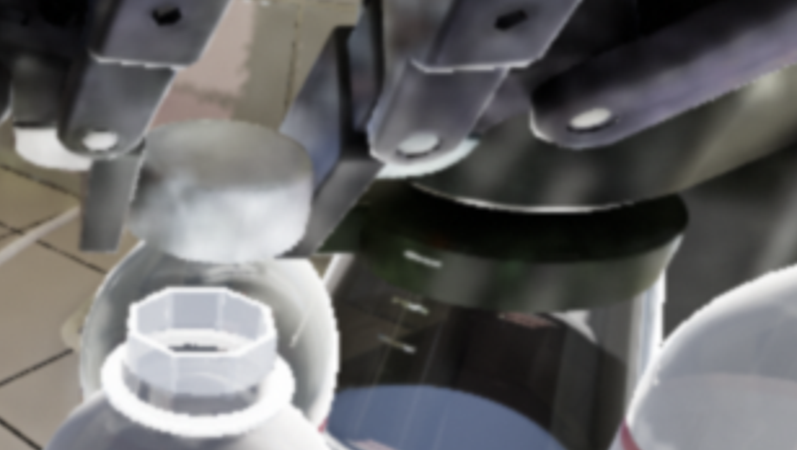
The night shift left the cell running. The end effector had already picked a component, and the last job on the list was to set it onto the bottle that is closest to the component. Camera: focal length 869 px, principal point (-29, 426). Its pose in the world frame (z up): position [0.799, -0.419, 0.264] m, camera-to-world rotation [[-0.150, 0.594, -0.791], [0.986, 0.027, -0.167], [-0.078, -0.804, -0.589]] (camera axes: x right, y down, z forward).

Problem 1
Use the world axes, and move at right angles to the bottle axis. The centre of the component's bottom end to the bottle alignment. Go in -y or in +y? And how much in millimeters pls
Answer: -y, 1 mm
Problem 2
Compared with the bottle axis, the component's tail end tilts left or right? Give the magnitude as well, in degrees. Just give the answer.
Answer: right, 5 degrees
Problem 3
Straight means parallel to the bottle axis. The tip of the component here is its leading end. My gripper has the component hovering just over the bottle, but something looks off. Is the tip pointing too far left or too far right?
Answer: Too far left.
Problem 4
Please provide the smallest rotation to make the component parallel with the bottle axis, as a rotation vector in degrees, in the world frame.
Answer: [5, -5, 0]
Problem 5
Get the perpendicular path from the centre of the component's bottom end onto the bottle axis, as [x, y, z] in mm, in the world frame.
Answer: [13.3, -1.5, 0.0]
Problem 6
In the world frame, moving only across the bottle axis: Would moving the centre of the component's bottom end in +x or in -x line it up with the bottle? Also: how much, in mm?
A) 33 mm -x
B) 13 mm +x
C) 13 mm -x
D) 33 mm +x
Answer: B
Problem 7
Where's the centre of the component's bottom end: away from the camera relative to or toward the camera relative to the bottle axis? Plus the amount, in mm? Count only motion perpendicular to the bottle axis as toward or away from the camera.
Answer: away, 13 mm
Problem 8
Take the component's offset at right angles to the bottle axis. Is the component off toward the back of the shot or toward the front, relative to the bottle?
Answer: Toward the back
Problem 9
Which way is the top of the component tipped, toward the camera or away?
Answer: toward
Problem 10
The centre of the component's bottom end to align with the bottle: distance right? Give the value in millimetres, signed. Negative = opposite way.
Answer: 0
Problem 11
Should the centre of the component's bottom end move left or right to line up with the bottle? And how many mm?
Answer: 0 mm
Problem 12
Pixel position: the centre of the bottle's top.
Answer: (200, 319)
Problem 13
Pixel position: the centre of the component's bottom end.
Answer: (210, 217)
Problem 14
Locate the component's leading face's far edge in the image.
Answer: (214, 178)
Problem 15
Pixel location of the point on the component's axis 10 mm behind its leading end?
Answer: (221, 161)
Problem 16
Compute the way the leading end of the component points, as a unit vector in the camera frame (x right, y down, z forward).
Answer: [0.01, 0.75, 0.67]
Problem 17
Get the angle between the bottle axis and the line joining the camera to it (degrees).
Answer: 61 degrees
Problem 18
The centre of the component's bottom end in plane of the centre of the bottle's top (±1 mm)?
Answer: no
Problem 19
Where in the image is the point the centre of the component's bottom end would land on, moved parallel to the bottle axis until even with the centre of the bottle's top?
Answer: (204, 281)
